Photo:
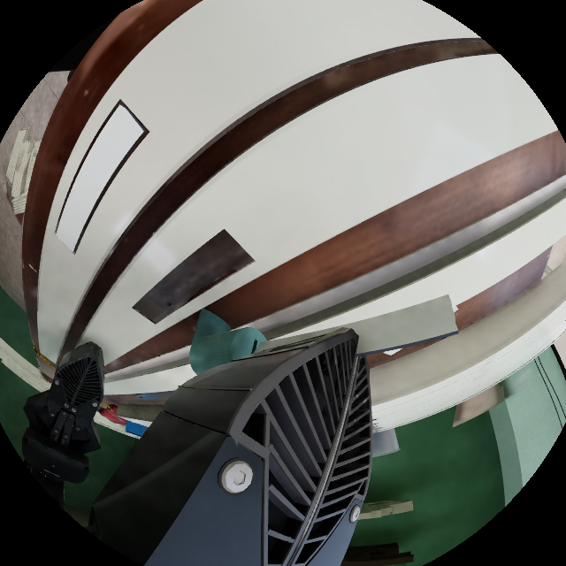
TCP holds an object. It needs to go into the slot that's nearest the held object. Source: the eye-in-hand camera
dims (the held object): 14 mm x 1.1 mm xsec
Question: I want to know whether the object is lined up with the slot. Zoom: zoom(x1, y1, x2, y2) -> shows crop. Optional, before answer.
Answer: zoom(200, 310, 300, 410)
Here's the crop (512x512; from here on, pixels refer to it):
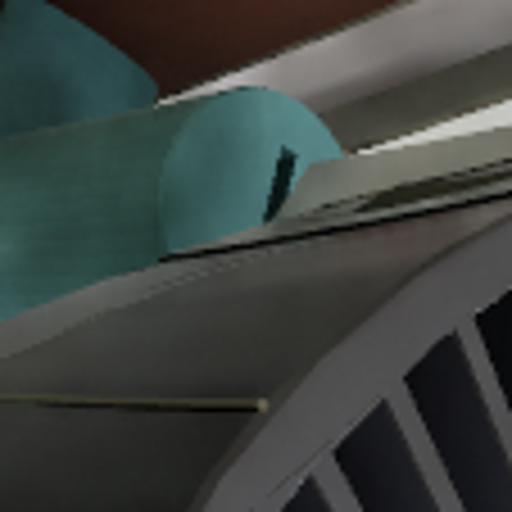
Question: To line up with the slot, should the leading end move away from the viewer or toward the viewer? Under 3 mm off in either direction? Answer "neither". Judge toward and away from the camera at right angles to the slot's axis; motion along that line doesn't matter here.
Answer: away
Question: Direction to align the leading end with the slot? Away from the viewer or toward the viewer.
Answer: away
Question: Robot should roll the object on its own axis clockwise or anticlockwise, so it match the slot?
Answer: anticlockwise
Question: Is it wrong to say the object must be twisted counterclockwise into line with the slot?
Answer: No
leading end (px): (273, 225)
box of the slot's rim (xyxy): [245, 144, 297, 306]
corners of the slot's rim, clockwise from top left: (281, 144), (297, 154), (262, 306), (245, 298)
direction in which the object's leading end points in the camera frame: [-0.72, 0.31, 0.63]
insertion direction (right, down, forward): [-0.79, 0.29, 0.54]
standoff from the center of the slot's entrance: 5 mm
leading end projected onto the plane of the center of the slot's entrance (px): (231, 229)
